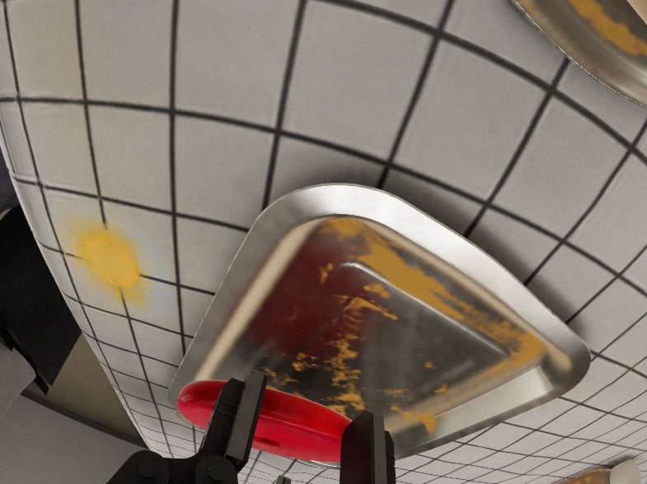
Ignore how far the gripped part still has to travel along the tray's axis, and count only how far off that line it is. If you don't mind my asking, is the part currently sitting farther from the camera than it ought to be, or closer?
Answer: closer
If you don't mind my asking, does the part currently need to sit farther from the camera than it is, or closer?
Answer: farther
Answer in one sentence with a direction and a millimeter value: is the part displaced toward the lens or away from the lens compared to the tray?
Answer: It is displaced 20.6 mm toward the lens.
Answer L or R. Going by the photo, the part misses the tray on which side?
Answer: L
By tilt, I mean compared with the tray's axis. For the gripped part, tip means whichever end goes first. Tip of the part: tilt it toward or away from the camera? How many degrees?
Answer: Away, 9°
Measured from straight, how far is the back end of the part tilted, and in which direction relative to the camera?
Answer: 9°, away from the camera
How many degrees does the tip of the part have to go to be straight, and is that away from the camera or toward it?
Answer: 9°, away from the camera
